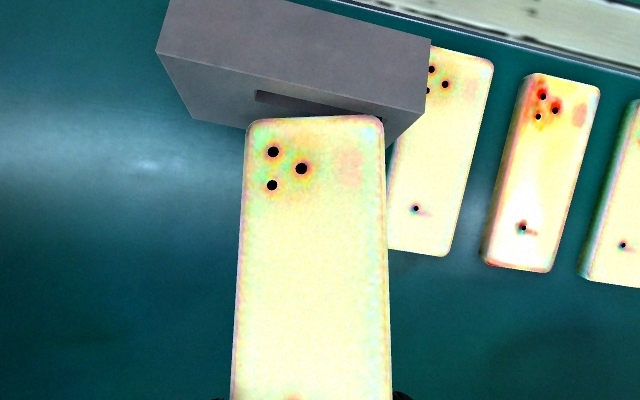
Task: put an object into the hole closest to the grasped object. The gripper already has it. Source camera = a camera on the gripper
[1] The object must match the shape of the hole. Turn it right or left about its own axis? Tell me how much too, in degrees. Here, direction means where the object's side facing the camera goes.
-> Right, 16°

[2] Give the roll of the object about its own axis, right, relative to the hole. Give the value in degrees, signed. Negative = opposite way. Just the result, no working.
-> -16

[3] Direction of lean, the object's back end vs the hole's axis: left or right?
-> Right

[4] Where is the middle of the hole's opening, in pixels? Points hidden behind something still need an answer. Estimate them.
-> [321, 109]

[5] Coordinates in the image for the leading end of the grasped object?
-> [314, 119]

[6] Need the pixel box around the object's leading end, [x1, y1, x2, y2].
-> [250, 112, 377, 126]

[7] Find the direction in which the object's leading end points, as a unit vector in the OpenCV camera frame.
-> [0.01, -0.98, 0.19]

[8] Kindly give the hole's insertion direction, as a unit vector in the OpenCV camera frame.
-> [0.15, -0.97, 0.20]

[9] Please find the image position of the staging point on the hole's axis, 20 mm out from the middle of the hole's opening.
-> [313, 159]

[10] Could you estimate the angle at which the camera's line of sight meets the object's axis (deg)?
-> 64°

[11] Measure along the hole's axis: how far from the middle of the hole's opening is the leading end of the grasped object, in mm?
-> 6 mm

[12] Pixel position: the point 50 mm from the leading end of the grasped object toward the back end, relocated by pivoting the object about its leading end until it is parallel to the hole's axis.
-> [290, 257]

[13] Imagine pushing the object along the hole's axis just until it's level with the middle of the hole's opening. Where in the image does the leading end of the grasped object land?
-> [316, 106]

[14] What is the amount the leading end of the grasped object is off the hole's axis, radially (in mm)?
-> 3 mm
